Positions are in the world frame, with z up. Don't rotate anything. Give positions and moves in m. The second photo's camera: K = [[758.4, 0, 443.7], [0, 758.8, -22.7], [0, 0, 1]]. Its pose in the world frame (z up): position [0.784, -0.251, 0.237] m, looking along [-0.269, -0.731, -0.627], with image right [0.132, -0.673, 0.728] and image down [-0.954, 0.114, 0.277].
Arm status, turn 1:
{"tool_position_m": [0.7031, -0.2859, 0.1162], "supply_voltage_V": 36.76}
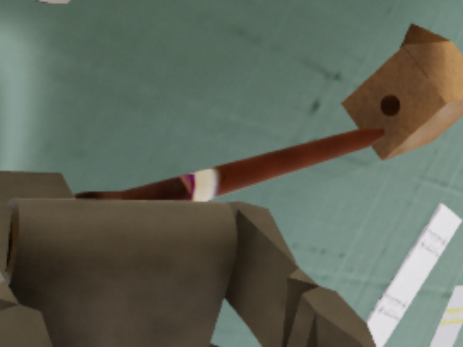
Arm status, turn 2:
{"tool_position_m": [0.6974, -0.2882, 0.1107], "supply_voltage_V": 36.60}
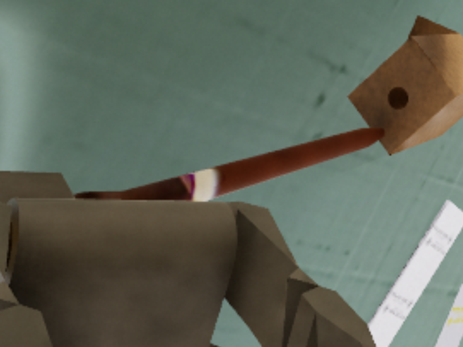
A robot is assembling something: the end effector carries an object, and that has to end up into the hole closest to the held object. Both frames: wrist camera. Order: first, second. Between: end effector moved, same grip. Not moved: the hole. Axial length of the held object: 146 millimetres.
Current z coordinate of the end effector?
0.1107
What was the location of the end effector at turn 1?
[0.7031, -0.2859, 0.1162]
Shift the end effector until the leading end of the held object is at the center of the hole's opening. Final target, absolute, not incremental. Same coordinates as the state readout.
[0.7097, -0.2933, 0.1121]
